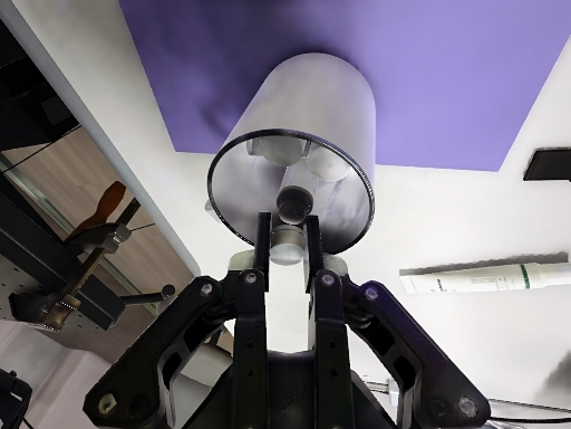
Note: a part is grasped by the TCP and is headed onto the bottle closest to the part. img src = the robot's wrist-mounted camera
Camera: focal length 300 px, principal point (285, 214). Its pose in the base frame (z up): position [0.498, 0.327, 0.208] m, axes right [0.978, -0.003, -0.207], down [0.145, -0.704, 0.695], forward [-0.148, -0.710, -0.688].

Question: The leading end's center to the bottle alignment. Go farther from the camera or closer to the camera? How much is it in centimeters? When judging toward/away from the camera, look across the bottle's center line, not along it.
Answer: closer, 0.15 cm
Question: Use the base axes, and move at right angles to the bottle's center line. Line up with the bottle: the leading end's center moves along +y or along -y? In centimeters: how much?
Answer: +y, 0.15 cm
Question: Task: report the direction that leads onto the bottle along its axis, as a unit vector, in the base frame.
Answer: [0.00, 0.00, -1.00]
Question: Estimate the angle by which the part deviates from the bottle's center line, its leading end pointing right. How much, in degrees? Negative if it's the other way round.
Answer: -12.2
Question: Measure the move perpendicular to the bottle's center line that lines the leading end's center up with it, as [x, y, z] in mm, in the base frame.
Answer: [-0.3, 1.5, 0.0]
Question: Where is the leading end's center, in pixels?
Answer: (286, 236)
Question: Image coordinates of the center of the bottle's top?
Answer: (291, 215)
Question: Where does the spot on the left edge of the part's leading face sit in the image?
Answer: (268, 234)
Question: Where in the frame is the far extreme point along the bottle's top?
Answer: (288, 223)
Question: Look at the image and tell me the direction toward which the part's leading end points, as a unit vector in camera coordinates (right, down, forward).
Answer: [0.00, -0.73, 0.69]
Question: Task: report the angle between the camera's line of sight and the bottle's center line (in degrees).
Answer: 46.3°
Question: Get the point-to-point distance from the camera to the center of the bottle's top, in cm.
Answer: 18.5 cm
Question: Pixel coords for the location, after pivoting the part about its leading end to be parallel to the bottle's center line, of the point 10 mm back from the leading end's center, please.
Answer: (282, 249)
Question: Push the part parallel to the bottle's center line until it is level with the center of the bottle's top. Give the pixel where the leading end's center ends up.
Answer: (291, 217)
